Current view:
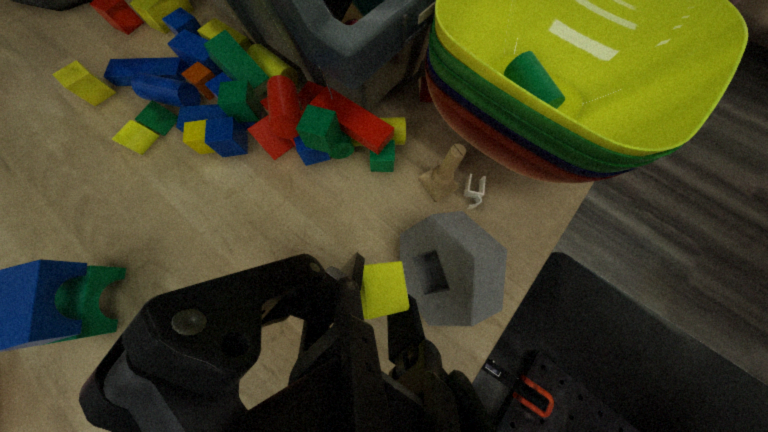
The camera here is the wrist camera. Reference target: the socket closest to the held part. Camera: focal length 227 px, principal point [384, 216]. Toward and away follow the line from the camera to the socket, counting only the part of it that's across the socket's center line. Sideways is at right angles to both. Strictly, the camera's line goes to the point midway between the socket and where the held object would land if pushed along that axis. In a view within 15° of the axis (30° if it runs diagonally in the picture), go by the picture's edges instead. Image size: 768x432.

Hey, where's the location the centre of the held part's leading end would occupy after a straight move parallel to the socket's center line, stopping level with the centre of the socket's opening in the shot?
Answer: [430, 275]
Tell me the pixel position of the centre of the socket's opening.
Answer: [429, 272]
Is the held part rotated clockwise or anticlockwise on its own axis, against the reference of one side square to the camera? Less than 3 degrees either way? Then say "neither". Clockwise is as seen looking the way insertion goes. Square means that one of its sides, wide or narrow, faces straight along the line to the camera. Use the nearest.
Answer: neither
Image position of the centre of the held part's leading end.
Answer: [394, 286]
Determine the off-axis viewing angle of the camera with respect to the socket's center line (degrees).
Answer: 50
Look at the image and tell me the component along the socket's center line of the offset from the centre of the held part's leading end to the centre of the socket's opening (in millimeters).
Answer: 33.2
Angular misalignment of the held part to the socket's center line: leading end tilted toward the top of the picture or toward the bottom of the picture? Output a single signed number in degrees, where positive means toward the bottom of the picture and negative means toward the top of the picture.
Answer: 6
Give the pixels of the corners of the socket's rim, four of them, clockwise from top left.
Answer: [412, 257], [435, 248], [450, 290], [424, 294]
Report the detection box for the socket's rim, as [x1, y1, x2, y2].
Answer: [412, 248, 450, 294]
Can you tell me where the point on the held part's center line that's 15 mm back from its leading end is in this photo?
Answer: [375, 289]
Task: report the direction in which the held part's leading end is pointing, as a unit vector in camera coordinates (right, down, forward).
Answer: [0.87, 0.01, 0.49]
